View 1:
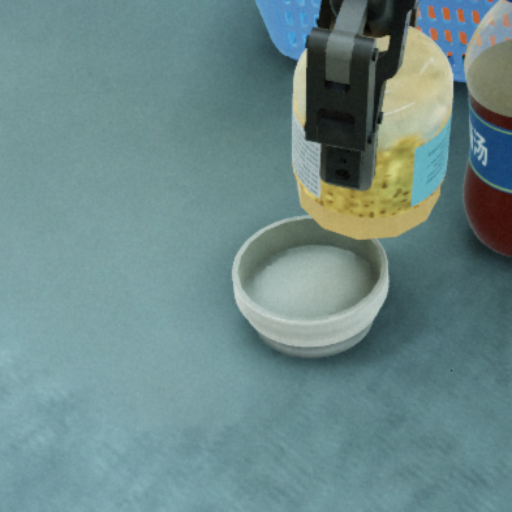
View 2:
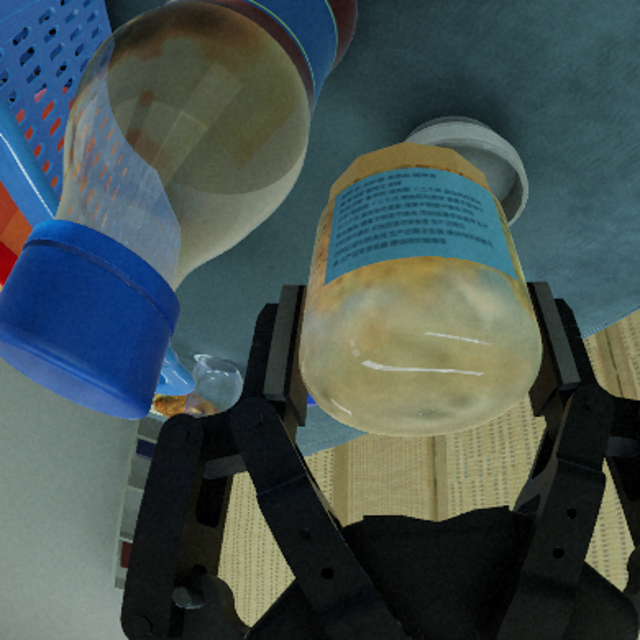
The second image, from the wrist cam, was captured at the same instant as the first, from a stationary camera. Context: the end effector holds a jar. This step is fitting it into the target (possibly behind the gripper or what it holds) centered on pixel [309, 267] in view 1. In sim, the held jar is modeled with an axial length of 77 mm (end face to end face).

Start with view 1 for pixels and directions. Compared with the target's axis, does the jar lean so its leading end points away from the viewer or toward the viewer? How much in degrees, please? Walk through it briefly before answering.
If it were straight, the jar would be seen about 48° from end-on
It's seen about 44° from end-on
Its back end leans 48 - 44 = 4° toward the viewer, so its leading end points away from the viewer
Final answer: Away, 4 deg
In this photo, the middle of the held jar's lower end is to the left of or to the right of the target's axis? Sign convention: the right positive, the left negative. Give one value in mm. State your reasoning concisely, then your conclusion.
Leading end at (367, 187), target at (309, 267)
Gap along the axis ≈ 32.2 mm
Pushed straight in, it lands at (370, 240)
Its miss has a component of 62.7 px to the right
Scale that way ≈ 2.23 px/mm
Offset = 62.7 / 2.23 = 28.1 mm
Final answer: 28.1
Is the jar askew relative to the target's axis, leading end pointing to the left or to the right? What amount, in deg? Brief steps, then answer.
Leading end at (367, 187)
10 mm back along its center line: (368, 171)
If it were straight, that would be at (366, 170)
The difference has a component of 1.7 px to the right
At about 2.3 px/mm, that's 1.7 / 2.3 = 0.7 mm
Its back end leans asin(0.7 / 10) = 4° that way, so its leading end points to the left
Final answer: Left, 4 deg
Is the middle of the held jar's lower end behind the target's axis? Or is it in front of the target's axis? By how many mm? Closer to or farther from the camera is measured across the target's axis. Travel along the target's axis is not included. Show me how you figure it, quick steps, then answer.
View 1: leading end at (367, 187), target at (309, 267)
View 2: leading end at (410, 213), target at (456, 199)
Let g be the gap along the axis, d the offset away from view 1's camera, and s the offset to the right in view 1
s ≈ 28.1 mm
In view 1 it looks 32.9 mm out along the axis: 0.72 g + 0.7 d - 0.01 s = 32.9
In view 2 it looks -17.4 mm across the axis (right is positive): -0.99 d - 0.1 s = -17.4
Solving: g = 31.8 mm, d = 14.7 mm
Final answer: Behind, 14.7 mm
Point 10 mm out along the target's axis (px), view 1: (308, 251)
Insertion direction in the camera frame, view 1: [0.13, 0.71, 0.69]
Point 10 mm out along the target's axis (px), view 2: (457, 215)
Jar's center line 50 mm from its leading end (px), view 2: (418, 326)
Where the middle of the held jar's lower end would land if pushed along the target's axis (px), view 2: (411, 160)
